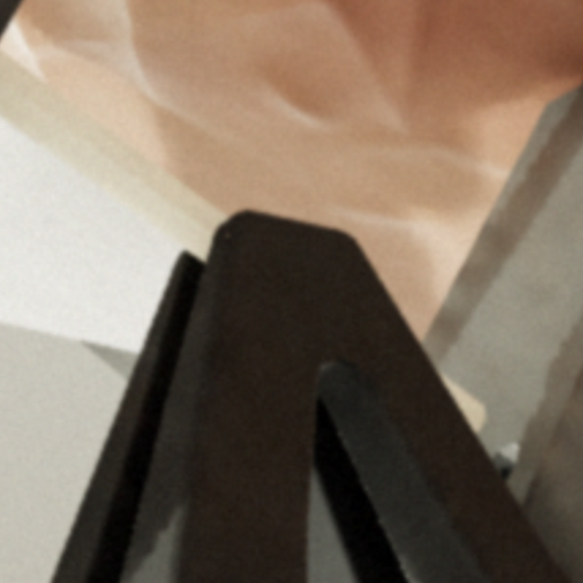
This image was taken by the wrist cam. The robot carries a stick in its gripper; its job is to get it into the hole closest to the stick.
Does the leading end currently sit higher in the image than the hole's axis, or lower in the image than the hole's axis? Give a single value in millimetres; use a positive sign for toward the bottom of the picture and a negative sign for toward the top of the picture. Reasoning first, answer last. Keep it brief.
Leading end at (469, 424), hole at (497, 471)
Gap along the axis ≈ 5.1 mm
Pushed straight in, it lands at (509, 452)
Its miss has a component of 22.4 px toward the top of the picture
Scale that way ≈ 10.5 px/mm
Offset = 22.4 / 10.5 = 2.1 mm
Final answer: -2.1

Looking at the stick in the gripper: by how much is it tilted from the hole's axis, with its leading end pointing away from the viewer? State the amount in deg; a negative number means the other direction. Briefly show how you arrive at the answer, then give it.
If it were straight, the stick would be seen about 70° from end-on
It's seen about 58° from end-on
Its back end leans 70 - 58 = 12° toward the viewer, so its leading end points away from the viewer
Final answer: 12
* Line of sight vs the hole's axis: 67 deg
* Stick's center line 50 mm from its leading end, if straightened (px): (54, 132)
